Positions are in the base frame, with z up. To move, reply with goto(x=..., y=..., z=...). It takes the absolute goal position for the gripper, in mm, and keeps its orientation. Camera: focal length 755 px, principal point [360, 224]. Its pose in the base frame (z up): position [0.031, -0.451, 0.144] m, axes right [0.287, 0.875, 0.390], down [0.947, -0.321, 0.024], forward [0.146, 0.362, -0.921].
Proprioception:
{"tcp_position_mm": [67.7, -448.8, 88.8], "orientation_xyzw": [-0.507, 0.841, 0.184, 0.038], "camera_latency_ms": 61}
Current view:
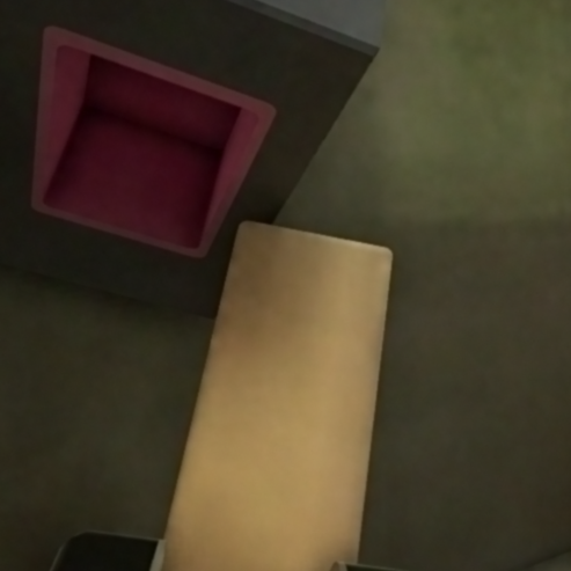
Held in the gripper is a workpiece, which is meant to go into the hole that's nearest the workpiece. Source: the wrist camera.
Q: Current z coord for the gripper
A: 88.8 mm

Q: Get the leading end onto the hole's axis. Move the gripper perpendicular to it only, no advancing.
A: goto(x=51.8, y=-463.2, z=94.7)
